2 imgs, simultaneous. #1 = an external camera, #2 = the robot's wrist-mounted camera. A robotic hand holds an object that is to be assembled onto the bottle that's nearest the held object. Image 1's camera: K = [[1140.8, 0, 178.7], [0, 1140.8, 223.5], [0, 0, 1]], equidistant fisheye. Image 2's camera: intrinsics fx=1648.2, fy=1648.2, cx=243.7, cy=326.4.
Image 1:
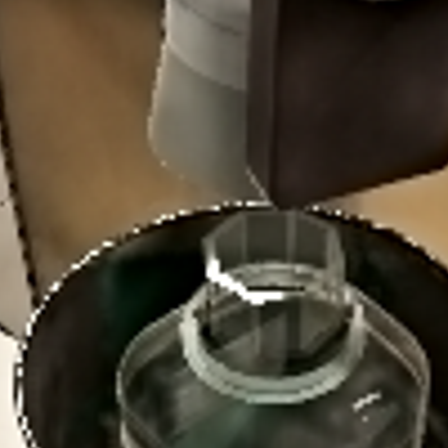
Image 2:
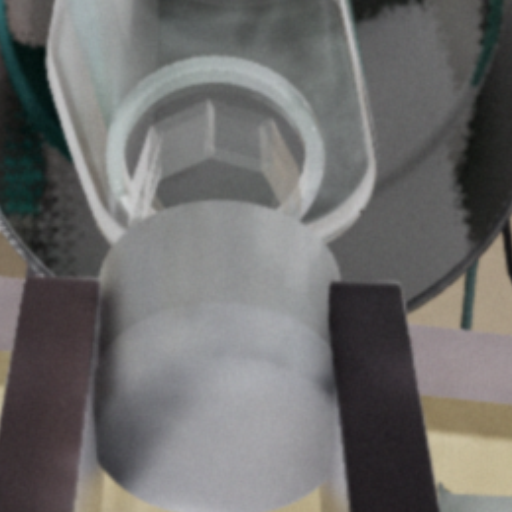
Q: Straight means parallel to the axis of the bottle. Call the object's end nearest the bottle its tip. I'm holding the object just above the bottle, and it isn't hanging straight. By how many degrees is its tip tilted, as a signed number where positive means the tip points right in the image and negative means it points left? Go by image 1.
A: -11°

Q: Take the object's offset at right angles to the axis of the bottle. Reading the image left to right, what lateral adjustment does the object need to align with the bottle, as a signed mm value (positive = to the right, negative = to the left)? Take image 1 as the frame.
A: +3 mm

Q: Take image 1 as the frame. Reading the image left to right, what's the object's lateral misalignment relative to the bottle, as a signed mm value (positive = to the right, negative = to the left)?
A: -3 mm

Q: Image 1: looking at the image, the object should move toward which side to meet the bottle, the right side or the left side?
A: the right side

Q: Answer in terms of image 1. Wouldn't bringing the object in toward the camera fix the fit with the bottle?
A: No

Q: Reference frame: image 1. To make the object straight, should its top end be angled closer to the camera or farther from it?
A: It should be angled closer to the camera.

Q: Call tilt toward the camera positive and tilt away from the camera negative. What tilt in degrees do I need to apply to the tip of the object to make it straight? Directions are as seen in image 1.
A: -5°

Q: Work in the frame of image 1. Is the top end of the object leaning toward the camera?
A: No
